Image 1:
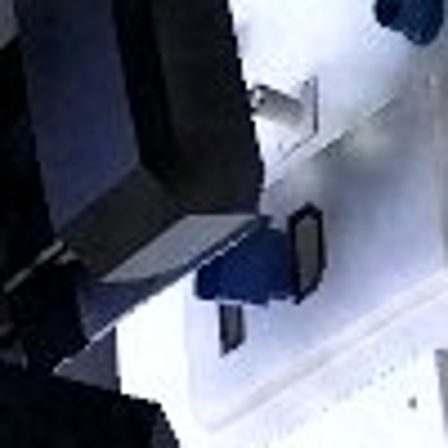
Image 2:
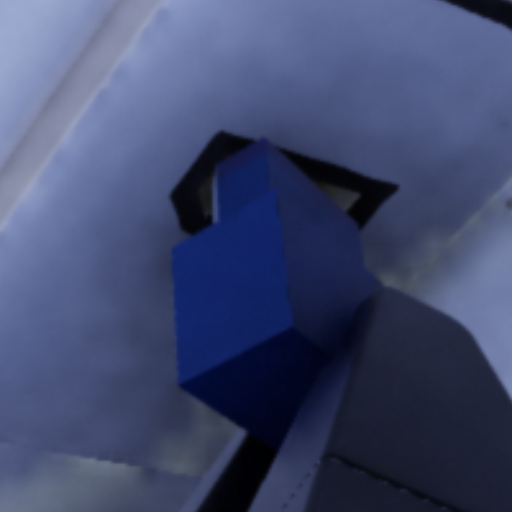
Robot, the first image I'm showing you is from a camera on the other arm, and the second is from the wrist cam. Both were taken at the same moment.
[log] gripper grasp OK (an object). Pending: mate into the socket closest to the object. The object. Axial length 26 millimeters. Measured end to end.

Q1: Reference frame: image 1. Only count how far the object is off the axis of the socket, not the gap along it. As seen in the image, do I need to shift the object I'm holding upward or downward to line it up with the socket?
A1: upward
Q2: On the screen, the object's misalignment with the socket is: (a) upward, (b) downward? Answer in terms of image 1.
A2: (b) downward
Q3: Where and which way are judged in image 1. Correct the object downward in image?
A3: No
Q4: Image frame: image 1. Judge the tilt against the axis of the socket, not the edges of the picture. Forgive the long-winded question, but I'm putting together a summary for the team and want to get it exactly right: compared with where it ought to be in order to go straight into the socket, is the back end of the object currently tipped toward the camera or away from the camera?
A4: Toward
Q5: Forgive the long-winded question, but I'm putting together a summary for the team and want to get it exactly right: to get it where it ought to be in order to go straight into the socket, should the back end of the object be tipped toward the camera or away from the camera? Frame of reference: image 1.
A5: Away
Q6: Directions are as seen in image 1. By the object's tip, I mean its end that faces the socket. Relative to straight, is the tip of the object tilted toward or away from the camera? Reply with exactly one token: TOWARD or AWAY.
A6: AWAY
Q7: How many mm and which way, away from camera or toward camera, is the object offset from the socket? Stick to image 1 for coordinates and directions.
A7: 2 mm away from the camera.
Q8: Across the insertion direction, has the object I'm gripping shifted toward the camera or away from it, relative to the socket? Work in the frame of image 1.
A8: It has shifted away from the camera.
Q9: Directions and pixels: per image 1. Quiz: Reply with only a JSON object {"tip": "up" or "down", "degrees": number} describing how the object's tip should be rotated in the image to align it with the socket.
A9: {"tip": "down", "degrees": 6}
